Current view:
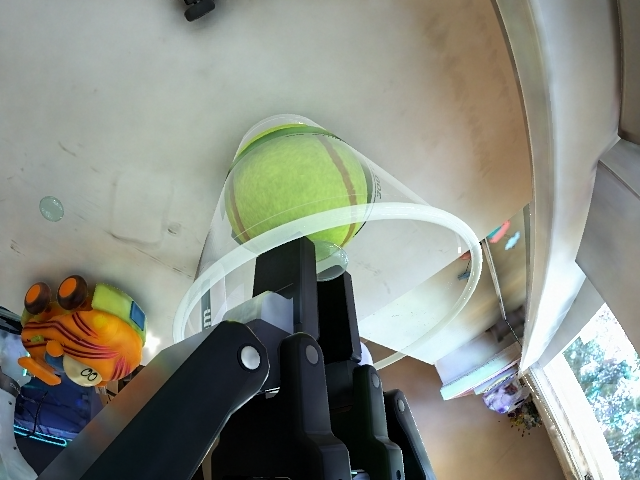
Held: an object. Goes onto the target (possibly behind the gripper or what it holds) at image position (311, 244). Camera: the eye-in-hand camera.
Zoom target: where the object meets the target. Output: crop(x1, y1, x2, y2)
crop(260, 220, 370, 330)
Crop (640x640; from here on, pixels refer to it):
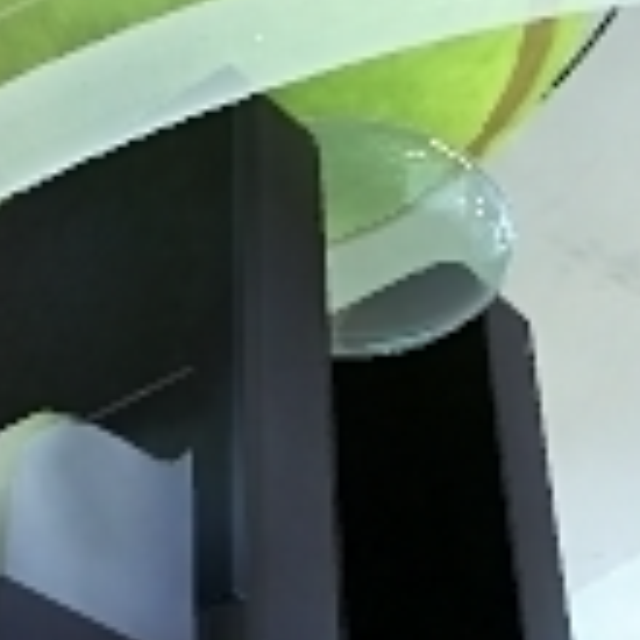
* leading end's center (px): [347, 203]
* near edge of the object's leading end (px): [313, 100]
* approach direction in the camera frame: [-0.25, -0.69, 0.69]
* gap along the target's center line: 0.0062 m
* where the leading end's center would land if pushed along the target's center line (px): [324, 134]
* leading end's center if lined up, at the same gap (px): [323, 209]
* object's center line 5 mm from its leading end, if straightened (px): [368, 263]

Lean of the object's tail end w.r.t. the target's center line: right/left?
left

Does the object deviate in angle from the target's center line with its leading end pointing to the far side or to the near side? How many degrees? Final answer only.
near side, 1 deg
